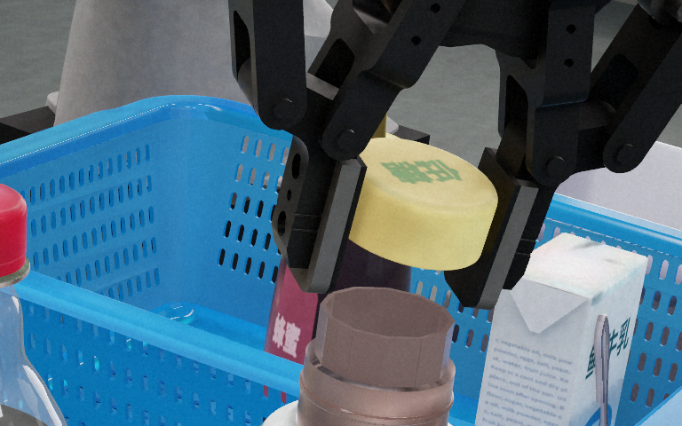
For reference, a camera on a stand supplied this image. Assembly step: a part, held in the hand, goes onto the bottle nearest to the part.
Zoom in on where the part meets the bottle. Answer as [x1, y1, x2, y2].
[310, 70, 610, 370]
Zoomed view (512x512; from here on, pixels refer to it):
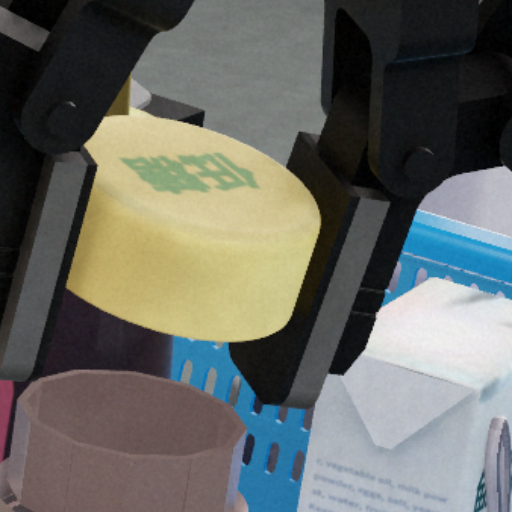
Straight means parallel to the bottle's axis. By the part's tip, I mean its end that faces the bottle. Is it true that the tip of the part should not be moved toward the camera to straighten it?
No
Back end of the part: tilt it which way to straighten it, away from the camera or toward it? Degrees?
Away from the camera, 5.0°
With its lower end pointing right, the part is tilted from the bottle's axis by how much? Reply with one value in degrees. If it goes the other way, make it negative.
-9.0
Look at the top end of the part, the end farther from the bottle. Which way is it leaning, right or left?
Right
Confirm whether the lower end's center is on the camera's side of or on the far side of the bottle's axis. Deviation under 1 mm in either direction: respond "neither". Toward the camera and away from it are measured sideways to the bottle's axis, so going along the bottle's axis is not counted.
far side
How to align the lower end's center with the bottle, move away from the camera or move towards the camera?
towards
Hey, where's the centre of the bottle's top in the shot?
(132, 413)
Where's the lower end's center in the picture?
(161, 273)
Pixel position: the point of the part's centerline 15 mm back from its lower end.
(190, 185)
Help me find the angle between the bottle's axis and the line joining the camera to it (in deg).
68.2 deg
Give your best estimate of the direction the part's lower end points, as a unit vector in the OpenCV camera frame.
[-0.27, 0.87, 0.41]
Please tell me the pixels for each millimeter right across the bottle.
6.7
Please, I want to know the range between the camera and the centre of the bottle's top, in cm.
58.3 cm
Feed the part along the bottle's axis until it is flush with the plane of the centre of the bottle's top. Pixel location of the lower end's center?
(142, 408)
